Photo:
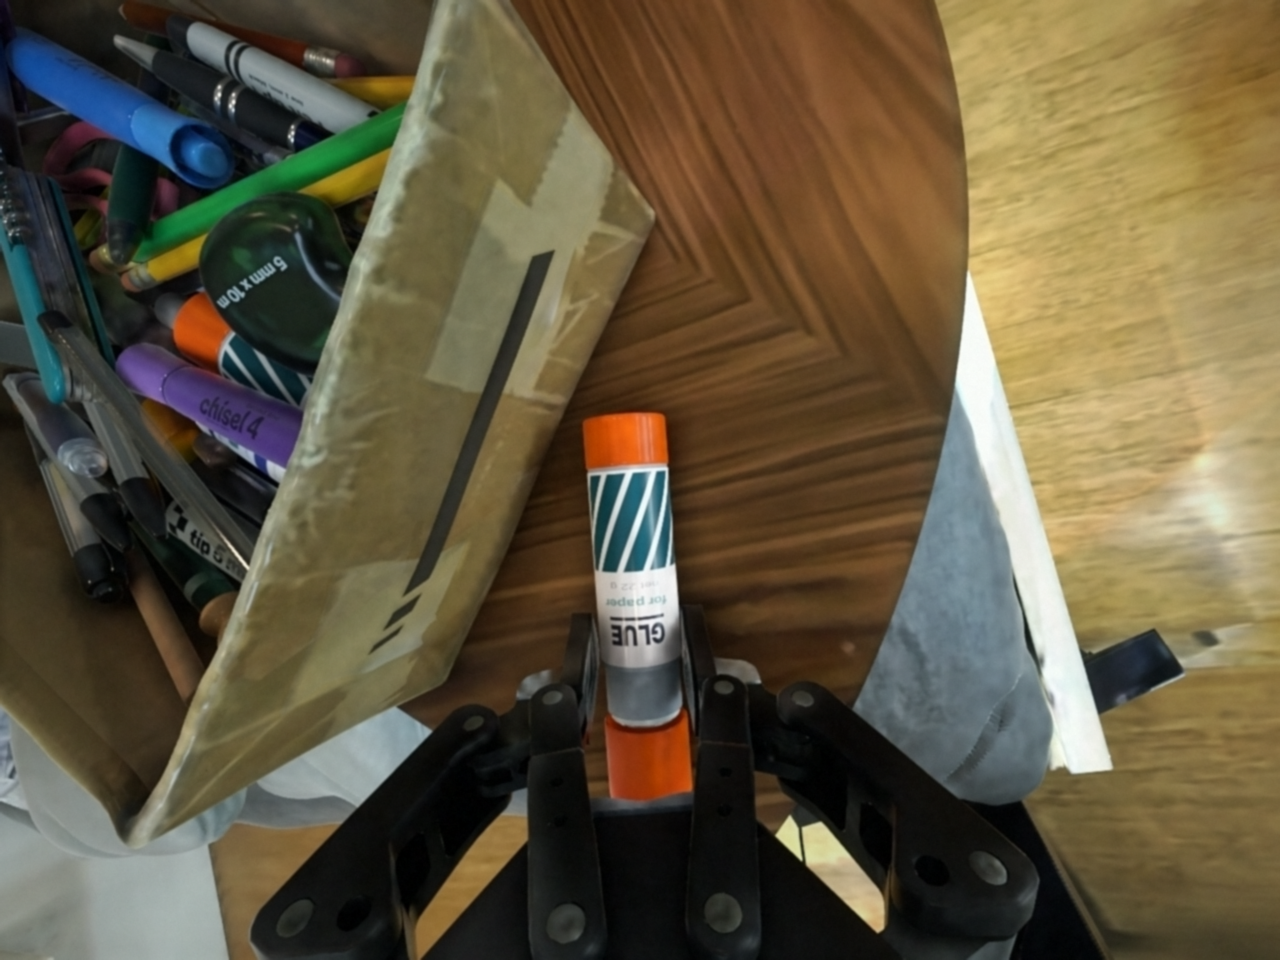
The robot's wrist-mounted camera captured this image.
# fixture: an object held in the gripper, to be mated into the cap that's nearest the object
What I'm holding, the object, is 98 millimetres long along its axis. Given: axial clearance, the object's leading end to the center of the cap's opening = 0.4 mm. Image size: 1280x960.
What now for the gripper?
It's lined up and straight, so guide it straight in.
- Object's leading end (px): [645, 714]
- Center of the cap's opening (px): [645, 716]
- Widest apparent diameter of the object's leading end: 68 px
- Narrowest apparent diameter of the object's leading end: 28 px
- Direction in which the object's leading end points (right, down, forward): [0.08, 1.00, -0.01]
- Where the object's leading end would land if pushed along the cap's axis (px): [646, 715]
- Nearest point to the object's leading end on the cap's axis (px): [645, 714]
